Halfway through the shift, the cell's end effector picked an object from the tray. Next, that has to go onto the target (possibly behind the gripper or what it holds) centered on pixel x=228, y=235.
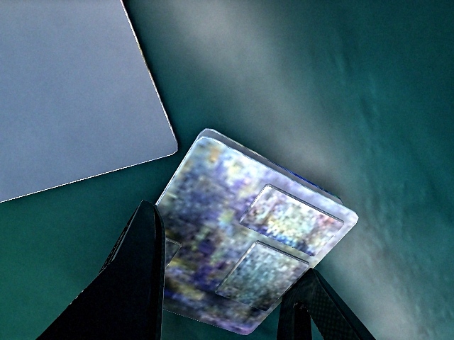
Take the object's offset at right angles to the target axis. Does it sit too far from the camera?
No.
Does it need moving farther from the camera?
Yes.
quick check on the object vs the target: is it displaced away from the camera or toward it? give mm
toward the camera, 4.2 mm
